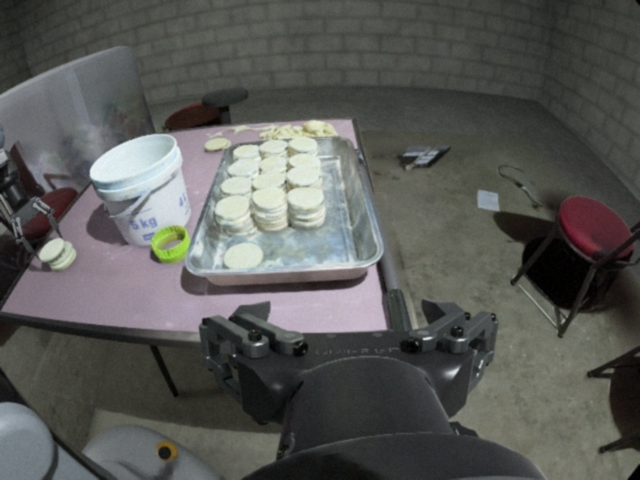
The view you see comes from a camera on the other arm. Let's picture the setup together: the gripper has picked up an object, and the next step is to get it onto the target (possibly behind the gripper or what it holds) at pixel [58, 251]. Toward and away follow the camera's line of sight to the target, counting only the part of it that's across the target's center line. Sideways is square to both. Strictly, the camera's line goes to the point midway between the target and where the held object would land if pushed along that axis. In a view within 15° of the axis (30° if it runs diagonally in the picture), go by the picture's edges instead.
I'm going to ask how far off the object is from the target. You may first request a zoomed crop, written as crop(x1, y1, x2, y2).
crop(10, 200, 110, 300)
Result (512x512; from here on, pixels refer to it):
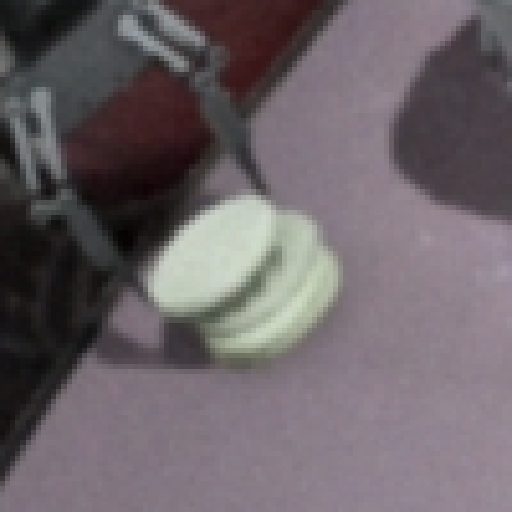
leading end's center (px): [218, 262]
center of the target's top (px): [246, 263]
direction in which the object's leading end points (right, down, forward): [0.09, 0.73, 0.67]
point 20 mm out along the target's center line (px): [226, 230]

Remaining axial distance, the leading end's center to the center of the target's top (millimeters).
Can't tell exactly at this size: probably 0 to 75 mm. A closer look would help.
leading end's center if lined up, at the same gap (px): [238, 249]
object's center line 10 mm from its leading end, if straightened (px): [207, 246]
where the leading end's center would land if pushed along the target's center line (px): [227, 276]
